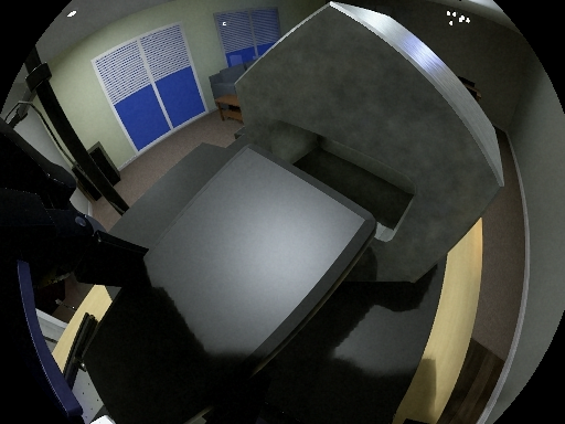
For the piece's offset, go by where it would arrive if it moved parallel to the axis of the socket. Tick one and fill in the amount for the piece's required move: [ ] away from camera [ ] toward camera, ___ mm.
Toward camera, 10 mm
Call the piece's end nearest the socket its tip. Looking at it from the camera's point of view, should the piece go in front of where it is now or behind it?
front
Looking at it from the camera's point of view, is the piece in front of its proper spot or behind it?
behind
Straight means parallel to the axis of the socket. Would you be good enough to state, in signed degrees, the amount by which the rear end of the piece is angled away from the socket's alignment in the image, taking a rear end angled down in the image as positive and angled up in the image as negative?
+7°
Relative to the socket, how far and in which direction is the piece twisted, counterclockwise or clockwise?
It's twisted 5° clockwise.
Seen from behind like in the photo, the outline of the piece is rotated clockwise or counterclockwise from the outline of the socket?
clockwise
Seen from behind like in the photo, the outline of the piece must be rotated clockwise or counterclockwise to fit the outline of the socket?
counterclockwise
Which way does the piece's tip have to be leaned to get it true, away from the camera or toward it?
Away
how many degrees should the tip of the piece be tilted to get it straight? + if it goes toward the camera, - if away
-11°
